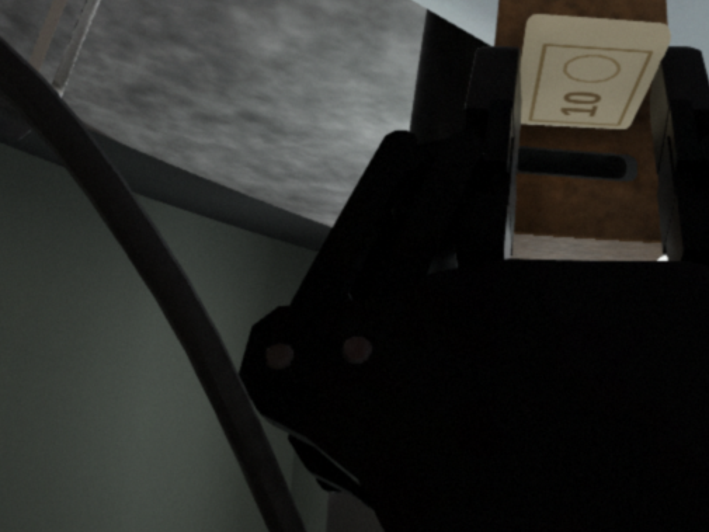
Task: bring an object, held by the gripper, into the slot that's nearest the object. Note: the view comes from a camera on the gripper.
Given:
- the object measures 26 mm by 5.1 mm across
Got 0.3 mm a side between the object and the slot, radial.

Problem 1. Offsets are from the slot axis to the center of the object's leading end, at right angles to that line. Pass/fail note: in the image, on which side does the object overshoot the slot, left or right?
Left
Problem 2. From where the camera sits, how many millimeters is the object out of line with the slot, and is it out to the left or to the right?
3 mm, to the left
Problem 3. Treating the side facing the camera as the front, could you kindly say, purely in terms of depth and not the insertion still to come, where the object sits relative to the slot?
Behind it
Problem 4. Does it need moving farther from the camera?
No.
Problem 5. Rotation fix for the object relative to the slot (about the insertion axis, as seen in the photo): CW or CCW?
CW
